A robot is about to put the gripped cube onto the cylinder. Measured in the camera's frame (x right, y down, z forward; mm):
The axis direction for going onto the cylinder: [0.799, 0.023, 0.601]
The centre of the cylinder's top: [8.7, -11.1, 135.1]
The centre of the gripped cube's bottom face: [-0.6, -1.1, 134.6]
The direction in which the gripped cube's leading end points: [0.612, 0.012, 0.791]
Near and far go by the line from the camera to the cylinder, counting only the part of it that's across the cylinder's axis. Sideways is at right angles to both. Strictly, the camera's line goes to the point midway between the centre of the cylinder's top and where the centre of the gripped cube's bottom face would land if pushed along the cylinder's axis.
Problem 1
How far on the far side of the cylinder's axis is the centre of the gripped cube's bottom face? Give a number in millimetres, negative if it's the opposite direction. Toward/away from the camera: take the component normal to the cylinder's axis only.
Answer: 4.4
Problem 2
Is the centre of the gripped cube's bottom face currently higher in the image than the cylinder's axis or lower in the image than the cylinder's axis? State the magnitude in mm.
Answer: lower, 10.5 mm
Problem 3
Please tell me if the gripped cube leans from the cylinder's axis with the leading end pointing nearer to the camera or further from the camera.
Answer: further
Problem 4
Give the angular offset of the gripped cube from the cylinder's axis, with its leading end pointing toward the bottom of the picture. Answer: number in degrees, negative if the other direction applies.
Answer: 0.5
